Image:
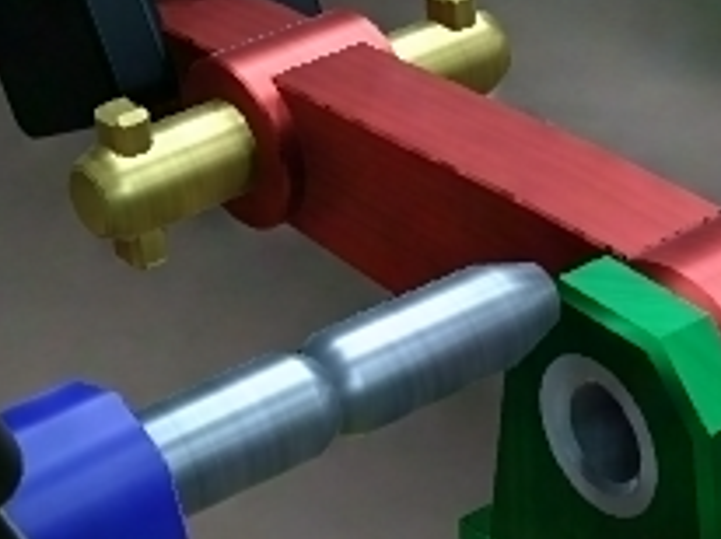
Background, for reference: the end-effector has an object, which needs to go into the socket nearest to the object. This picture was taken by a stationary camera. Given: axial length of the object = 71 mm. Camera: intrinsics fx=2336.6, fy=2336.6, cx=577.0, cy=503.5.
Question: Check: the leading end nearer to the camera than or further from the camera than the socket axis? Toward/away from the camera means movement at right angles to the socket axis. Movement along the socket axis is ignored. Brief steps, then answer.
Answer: Leading end at [538, 295], socket at [598, 435]
Gap along the axis ≈ 3.0 mm
Pushed straight in, it lands at [572, 279]
Its miss has a component of 44.6 px nearer to the camera
Scale that way ≈ 8.25 px/mm
Offset = 44.6 / 8.25 = 5.4 mm
Answer: Nearer

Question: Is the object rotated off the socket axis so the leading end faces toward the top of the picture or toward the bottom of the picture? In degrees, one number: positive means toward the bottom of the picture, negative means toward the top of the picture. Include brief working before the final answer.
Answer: Leading end at [538, 295]
30 mm back along its center line: [148, 470]
If it were straight, that would be at [148, 474]
The difference has a component of 3.2 px toward the top of the picture
At about 17.19 px/mm, that's 3.2 / 17.19 = 0.2 mm
Its back end leans asin(0.2 / 30) = 0° that way
Answer: 0

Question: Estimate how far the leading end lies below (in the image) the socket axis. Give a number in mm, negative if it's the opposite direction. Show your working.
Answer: Leading end at [538, 295], socket at [598, 435]
Gap along the axis ≈ 3.0 mm
Pushed straight in, it lands at [572, 279]
Its miss has a component of 151.6 px toward the top of the picture
Scale that way ≈ 14.95 px/mm
Offset = 151.6 / 14.95 = 10.1 mm
Answer: -10.1

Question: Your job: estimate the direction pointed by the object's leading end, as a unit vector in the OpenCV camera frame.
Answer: [0.75, -0.39, 0.54]

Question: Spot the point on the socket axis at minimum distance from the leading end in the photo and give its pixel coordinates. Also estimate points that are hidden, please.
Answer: [565, 452]
